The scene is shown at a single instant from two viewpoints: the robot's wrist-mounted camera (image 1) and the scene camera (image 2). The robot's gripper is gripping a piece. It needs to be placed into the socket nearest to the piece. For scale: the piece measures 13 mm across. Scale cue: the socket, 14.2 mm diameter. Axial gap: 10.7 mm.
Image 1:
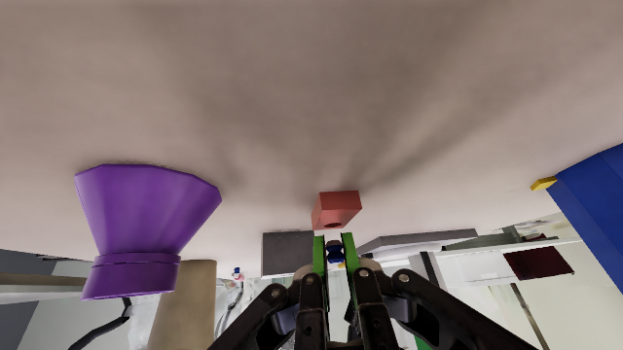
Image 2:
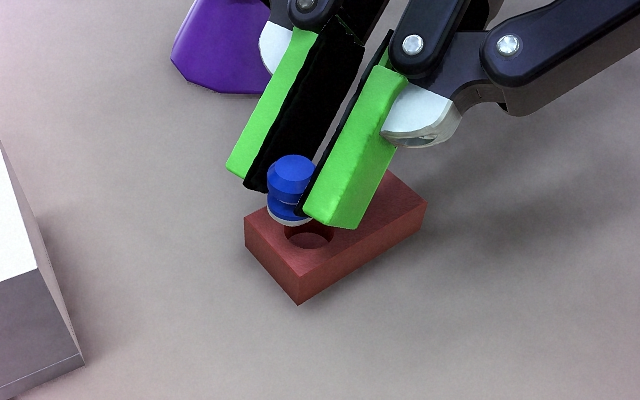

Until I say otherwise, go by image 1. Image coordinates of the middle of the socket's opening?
(332, 225)
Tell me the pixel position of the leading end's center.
(333, 241)
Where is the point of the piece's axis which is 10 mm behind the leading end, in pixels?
(335, 254)
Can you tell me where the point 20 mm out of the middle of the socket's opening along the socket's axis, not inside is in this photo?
(337, 252)
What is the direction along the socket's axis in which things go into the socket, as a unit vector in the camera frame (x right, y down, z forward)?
[-0.11, -0.87, 0.48]
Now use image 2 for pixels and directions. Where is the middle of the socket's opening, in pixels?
(309, 229)
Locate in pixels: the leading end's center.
(292, 212)
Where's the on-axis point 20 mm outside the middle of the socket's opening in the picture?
(313, 177)
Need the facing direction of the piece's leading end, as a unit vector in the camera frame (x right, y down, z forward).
[-0.07, 0.70, 0.71]
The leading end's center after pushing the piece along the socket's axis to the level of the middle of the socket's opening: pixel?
(291, 239)
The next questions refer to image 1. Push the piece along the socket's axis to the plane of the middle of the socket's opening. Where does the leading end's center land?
(331, 227)
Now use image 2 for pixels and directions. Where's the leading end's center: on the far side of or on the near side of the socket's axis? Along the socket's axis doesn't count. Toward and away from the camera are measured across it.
near side
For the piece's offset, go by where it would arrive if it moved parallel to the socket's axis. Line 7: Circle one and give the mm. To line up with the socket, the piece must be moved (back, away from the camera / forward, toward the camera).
Back, away from the camera, 4.0 mm
